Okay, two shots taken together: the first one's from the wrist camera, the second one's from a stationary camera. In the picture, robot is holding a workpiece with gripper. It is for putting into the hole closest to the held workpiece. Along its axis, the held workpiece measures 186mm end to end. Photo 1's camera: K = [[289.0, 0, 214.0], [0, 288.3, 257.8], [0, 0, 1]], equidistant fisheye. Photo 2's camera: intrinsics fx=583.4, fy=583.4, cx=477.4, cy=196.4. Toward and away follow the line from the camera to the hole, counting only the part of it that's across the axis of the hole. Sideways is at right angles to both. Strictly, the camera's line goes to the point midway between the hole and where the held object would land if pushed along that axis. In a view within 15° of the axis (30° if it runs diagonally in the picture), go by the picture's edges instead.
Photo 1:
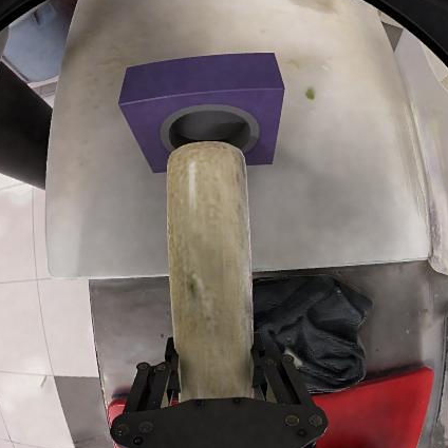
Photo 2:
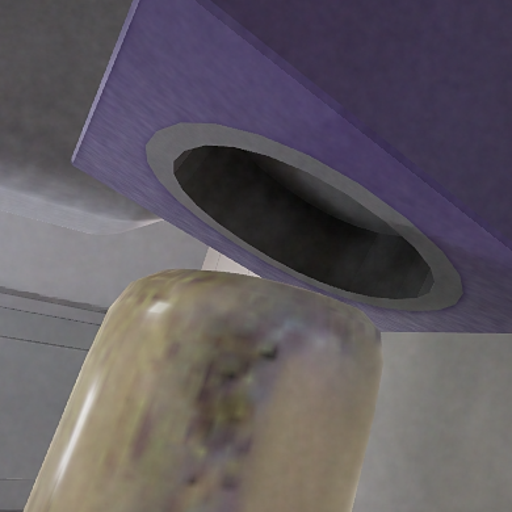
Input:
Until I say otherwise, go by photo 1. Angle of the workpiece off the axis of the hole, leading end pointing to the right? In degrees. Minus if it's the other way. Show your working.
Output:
Leading end at [206, 150]
50 mm back along its center line: [209, 233]
If it were straight, that would be at [208, 227]
The difference has a component of 0.3 px to the right
At about 1.85 px/mm, that's 0.3 / 1.85 = 0.2 mm
Its back end leans asin(0.2 / 50) = 0° that way
Answer: 0
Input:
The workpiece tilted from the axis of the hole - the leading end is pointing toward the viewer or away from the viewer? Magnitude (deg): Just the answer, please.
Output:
toward, 15°
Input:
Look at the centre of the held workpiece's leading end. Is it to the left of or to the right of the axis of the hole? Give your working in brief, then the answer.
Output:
Leading end at [206, 150], hole at [209, 135]
Gap along the axis ≈ 10.4 mm
Pushed straight in, it lands at [205, 136]
Its miss has a component of 4.2 px to the left
Scale that way ≈ 1.65 px/mm
Offset = 4.2 / 1.65 = 2.5 mm
Answer: left
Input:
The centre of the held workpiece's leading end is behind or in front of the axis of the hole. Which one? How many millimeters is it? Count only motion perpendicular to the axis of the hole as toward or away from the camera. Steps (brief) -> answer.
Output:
Photo 1: leading end at [206, 150], hole at [209, 135]
Photo 2: leading end at [267, 288], hole at [302, 233]
Let g be the gap along the axis, d the offset away from photo 1's camera, and s the offset to the right in photo 1
s ≈ -2.5 mm
In photo 1 it looks 8.4 mm out along the axis: 0.77 g + 0.64 d + 0.01 s = 8.4
In photo 2 it looks -0.3 mm across the axis (right is positive): 0.94 d + 0.34 s = -0.3
Solving: g = 10.5 mm, d = 0.6 mm
Answer: behind, 0.6 mm
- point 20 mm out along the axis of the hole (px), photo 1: [210, 162]
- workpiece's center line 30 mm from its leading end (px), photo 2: [208, 482]
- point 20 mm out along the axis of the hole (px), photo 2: [238, 340]
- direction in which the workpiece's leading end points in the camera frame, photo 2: [0.18, -0.93, 0.33]
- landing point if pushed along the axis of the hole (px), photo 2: [298, 236]
